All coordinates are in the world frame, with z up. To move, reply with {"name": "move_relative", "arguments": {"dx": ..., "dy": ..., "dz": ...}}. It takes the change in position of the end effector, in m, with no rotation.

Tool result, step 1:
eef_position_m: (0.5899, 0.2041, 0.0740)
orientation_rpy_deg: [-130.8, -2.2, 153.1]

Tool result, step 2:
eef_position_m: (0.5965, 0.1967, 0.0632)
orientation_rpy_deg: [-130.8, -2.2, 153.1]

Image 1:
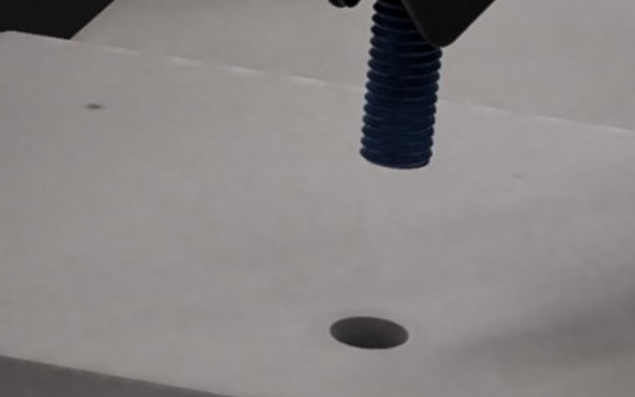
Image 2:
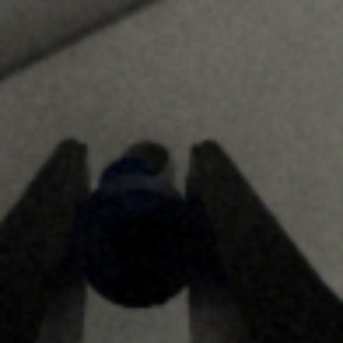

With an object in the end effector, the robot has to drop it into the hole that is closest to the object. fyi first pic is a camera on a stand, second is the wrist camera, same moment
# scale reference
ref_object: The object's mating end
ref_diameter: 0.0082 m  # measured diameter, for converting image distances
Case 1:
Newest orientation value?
[-130.8, -2.2, 153.1]
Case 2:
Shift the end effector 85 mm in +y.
{"name": "move_relative", "arguments": {"dx": 0.0000, "dy": 0.0850, "dz": 0.0000}}
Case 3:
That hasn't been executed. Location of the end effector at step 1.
(0.5899, 0.2041, 0.0740)
